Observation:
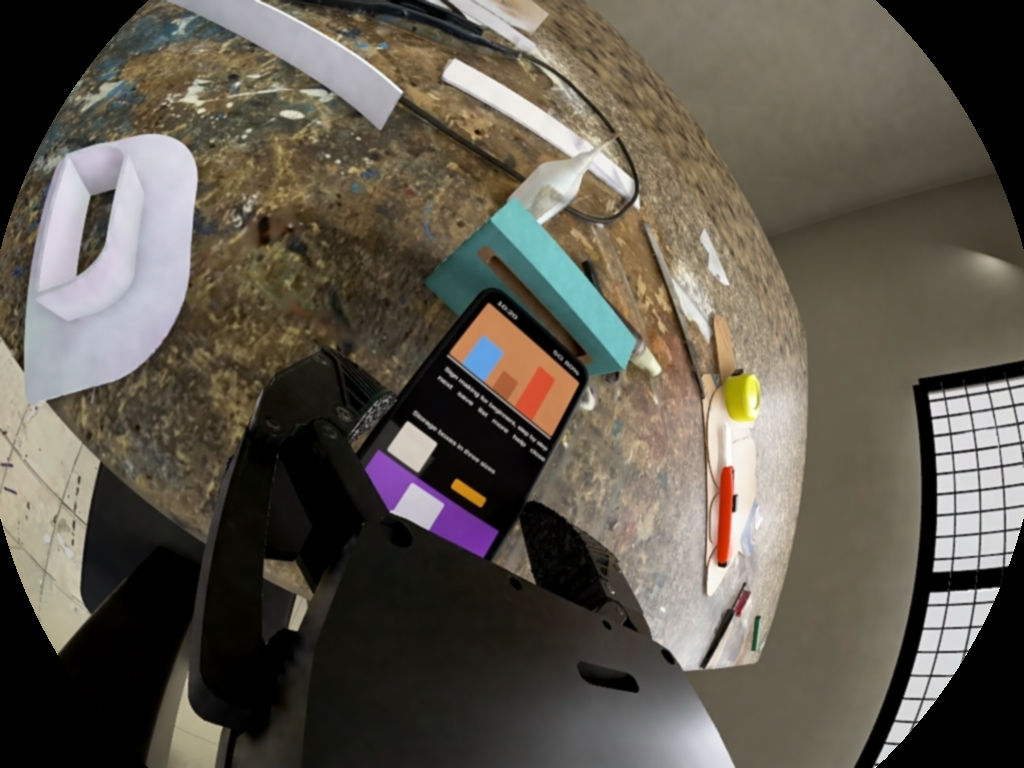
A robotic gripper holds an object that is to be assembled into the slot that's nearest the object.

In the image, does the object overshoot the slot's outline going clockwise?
No.
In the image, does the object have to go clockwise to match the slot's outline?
Yes.
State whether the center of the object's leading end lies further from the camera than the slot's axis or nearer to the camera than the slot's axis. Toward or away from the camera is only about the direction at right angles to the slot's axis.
further
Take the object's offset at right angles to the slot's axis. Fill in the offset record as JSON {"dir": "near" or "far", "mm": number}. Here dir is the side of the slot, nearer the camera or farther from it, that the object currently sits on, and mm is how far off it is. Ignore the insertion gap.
{"dir": "far", "mm": 1.6}
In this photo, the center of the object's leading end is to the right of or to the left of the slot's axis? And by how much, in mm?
8.0 mm right
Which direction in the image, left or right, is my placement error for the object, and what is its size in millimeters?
Right, 8.0 mm
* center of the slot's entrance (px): (538, 309)
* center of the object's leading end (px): (541, 330)
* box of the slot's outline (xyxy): [487, 255, 584, 356]
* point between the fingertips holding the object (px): (465, 437)
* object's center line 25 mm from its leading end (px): (521, 362)
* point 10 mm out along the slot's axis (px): (531, 320)
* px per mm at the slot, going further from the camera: 1.1
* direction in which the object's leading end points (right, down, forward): [0.48, -0.76, 0.44]
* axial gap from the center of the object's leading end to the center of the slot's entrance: 10.4 mm
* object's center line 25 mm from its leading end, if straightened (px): (521, 362)
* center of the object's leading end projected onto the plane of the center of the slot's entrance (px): (549, 318)
